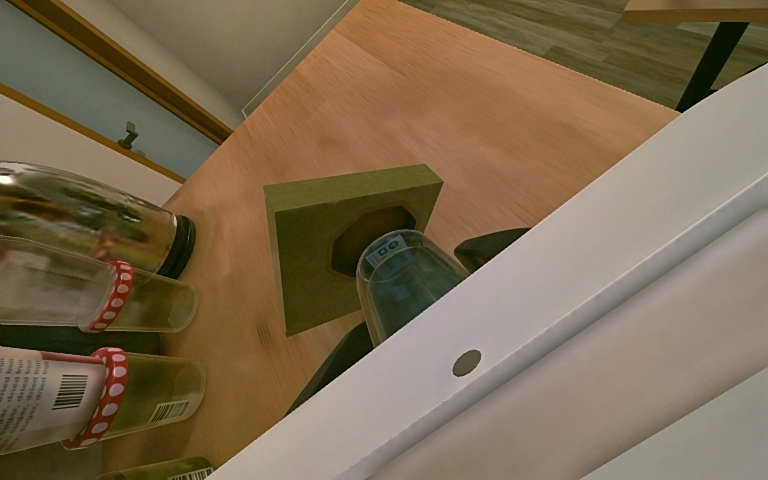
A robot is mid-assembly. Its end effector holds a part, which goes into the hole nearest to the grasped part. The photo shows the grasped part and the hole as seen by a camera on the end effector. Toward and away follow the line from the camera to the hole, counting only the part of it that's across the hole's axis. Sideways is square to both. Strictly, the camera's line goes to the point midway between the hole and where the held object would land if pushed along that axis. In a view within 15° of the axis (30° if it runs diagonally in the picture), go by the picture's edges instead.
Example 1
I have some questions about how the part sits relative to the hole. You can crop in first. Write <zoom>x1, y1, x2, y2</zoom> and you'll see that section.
<zoom>290, 160, 460, 330</zoom>
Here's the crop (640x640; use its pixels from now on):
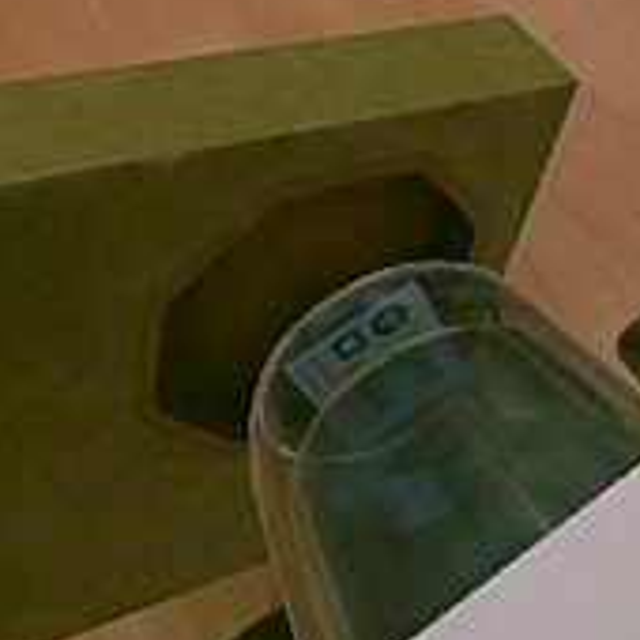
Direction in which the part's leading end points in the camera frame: [-0.44, -0.64, 0.62]
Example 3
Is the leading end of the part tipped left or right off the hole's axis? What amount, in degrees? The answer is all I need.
Right, 1 degree
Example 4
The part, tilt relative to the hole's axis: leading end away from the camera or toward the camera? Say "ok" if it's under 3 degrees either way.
Away
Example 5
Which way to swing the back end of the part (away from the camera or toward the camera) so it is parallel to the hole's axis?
Away
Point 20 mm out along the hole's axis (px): x=382, y=406
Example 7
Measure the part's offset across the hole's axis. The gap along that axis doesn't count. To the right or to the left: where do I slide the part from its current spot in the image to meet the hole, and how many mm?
To the left, 3.1 mm
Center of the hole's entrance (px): x=320, y=316
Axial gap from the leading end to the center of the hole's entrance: 4.3 mm
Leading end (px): x=377, y=365
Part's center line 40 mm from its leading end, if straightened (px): x=507, y=552
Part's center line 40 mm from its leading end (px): x=498, y=548
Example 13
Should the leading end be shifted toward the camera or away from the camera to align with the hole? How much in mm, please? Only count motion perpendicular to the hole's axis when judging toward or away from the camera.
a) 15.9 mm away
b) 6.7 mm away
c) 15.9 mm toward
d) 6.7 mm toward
c
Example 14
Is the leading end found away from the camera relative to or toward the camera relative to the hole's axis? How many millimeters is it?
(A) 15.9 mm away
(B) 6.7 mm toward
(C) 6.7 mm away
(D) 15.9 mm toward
A
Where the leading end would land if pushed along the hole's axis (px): x=364, y=348
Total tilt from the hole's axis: 5 degrees
